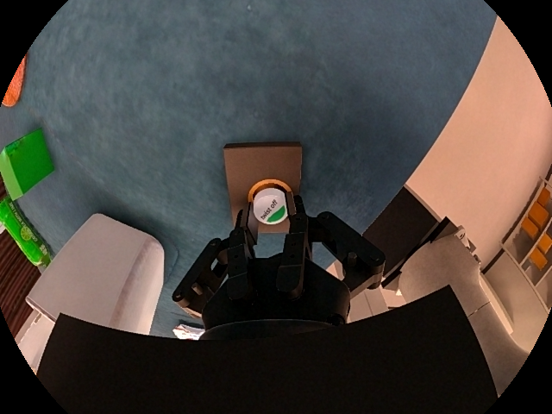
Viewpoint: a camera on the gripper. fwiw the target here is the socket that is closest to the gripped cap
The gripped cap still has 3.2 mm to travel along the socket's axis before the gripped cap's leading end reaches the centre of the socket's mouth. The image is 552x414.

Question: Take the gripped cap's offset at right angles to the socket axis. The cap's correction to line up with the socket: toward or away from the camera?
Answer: Toward
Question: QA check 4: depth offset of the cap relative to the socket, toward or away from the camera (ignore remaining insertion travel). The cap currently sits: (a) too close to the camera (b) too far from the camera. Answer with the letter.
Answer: b
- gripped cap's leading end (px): (270, 203)
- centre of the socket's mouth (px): (270, 199)
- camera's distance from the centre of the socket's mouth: 19.3 cm
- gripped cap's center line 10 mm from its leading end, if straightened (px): (271, 209)
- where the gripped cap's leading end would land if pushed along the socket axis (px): (270, 201)
